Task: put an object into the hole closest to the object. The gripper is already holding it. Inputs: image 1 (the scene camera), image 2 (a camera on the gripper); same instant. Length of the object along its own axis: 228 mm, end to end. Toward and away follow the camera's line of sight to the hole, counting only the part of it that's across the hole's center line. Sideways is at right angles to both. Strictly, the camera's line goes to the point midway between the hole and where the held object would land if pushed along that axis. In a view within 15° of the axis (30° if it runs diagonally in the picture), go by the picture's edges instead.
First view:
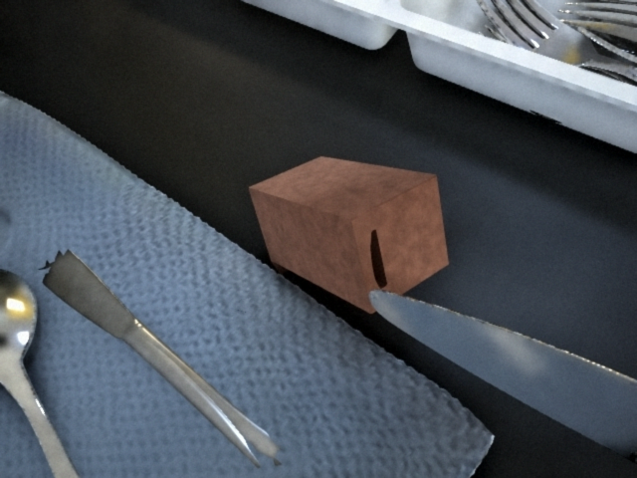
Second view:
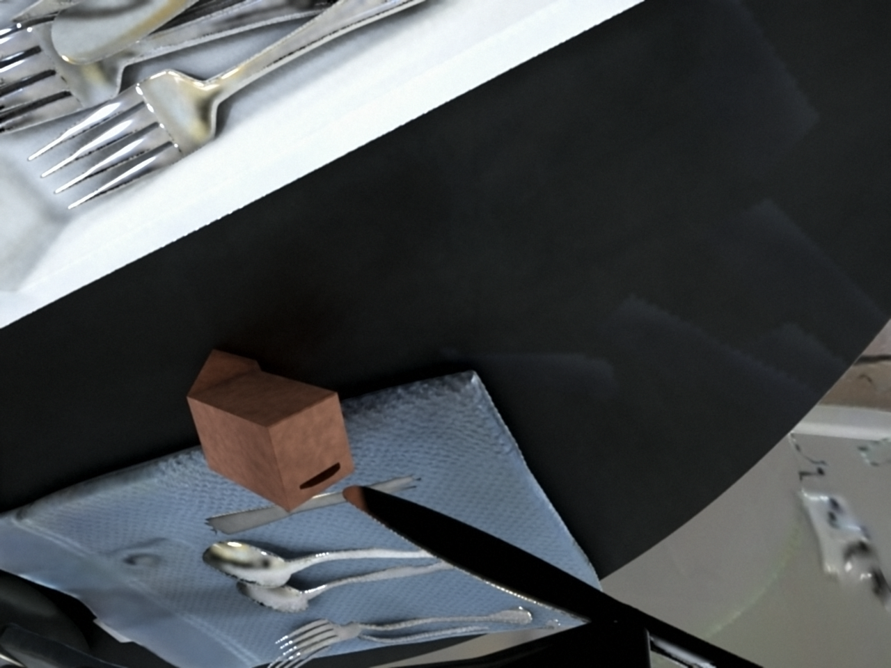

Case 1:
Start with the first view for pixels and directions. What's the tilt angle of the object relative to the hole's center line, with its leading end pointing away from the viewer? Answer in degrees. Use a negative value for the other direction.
1
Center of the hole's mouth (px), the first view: [376, 260]
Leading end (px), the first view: [370, 297]
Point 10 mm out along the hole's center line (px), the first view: [401, 270]
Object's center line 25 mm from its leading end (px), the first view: [437, 331]
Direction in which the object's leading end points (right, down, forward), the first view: [-0.55, -0.22, 0.81]
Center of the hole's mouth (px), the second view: [320, 477]
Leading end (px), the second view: [345, 488]
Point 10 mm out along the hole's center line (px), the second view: [337, 485]
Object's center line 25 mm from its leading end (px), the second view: [389, 509]
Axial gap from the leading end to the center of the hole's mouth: 4 mm
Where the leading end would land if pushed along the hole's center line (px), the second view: [339, 486]
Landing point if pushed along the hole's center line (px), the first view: [361, 293]
